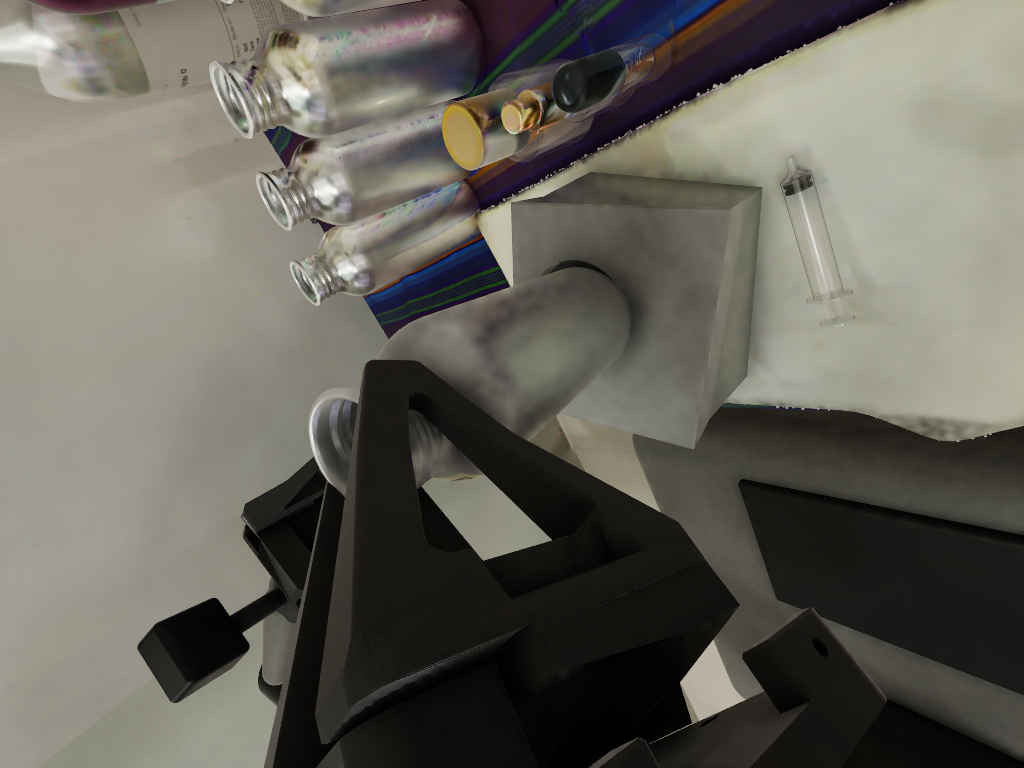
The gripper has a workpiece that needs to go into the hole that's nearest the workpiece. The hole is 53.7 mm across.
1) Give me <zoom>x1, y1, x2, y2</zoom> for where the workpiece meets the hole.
<zoom>280, 170, 660, 550</zoom>
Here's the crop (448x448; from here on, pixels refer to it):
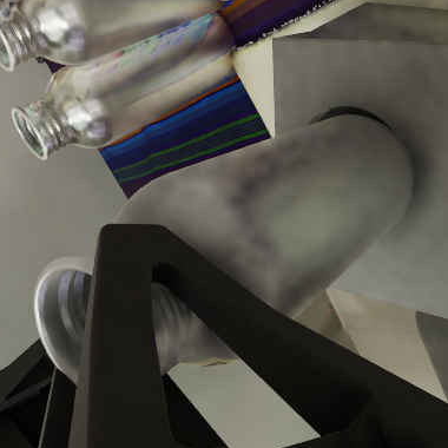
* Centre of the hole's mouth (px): (348, 168)
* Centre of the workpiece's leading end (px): (353, 177)
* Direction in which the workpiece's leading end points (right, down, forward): [0.48, -0.34, 0.81]
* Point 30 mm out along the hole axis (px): (316, 188)
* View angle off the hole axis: 30°
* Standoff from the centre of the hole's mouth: 9.0 mm
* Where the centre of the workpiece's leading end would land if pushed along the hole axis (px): (362, 171)
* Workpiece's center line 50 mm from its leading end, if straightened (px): (294, 216)

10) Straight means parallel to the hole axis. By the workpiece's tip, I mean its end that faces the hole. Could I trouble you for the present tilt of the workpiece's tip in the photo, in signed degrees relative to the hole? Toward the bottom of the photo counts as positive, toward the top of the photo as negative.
+4°

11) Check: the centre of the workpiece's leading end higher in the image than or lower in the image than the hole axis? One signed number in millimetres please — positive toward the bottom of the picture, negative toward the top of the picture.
+0.3

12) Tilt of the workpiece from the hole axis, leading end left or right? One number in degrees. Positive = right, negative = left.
-3

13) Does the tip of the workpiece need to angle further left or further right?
Further right
